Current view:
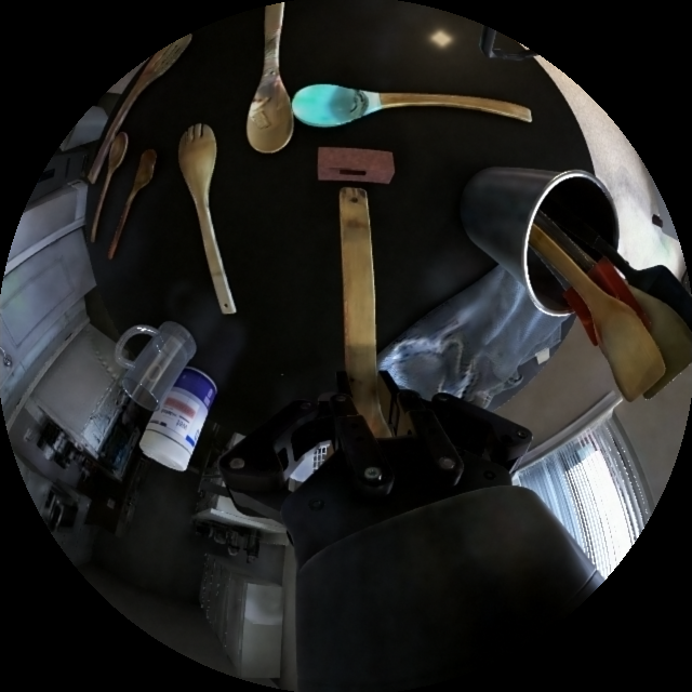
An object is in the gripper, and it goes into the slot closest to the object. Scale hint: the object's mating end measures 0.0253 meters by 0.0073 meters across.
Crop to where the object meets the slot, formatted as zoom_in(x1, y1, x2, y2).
zoom_in(270, 130, 440, 300)
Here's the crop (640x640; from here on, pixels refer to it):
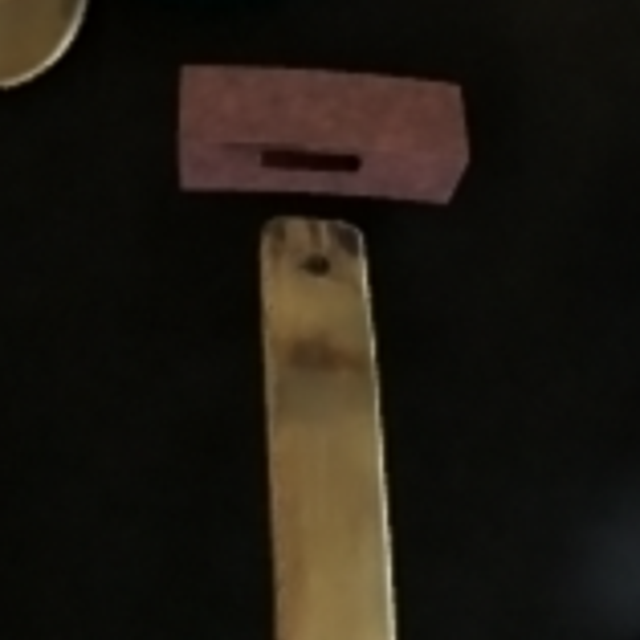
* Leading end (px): [311, 224]
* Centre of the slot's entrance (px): [310, 161]
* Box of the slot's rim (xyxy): [256, 149, 365, 173]
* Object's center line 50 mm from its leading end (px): [320, 377]
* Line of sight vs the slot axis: 54 deg
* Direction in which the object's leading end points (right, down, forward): [-0.02, -0.99, 0.15]
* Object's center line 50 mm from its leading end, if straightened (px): [316, 402]
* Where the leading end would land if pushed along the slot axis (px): [309, 161]
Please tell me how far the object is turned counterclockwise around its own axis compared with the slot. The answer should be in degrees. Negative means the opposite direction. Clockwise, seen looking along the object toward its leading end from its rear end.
-3
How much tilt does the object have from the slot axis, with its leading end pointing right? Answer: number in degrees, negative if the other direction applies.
-1
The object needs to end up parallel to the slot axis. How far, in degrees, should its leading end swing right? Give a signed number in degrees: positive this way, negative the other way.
1
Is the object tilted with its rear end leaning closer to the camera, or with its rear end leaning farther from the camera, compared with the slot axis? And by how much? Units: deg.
Closer, 14 deg
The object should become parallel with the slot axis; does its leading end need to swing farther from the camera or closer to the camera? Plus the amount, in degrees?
Closer, 14 deg
